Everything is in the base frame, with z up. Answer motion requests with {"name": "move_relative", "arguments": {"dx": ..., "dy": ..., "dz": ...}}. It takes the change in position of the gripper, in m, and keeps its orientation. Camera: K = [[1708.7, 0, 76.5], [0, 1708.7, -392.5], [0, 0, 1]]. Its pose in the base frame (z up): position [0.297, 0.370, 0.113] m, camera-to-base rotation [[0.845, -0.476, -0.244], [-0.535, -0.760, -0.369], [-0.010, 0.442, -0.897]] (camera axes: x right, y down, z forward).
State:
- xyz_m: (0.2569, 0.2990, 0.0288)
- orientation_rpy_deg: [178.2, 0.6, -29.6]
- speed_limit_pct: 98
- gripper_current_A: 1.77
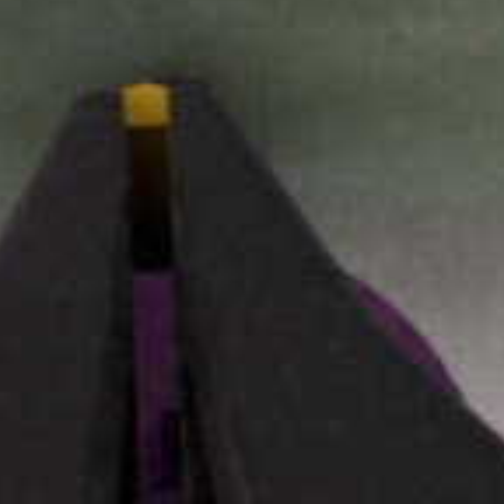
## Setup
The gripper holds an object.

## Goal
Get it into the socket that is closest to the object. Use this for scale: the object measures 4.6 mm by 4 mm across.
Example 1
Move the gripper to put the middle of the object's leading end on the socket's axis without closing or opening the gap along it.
{"name": "move_relative", "arguments": {"dx": 0.0016, "dy": -0.0009, "dz": 0.0051}}
